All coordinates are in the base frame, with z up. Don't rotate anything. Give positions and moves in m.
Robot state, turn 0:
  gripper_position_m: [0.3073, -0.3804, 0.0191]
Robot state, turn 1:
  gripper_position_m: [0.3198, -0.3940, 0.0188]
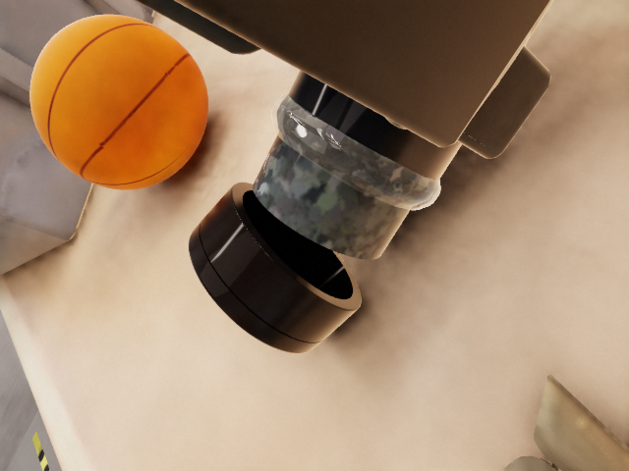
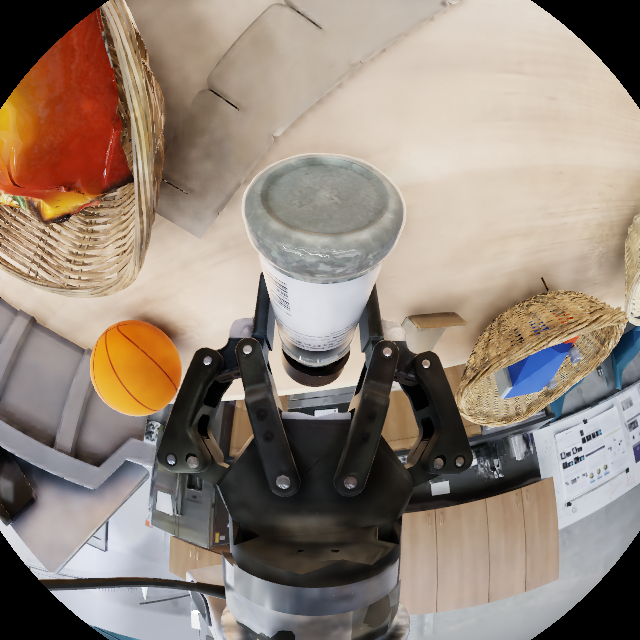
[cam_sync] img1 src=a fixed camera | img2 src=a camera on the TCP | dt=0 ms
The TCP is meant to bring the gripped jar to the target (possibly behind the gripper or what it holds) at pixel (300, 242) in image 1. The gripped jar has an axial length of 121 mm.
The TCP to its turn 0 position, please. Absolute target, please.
[0.3073, -0.3804, 0.0191]
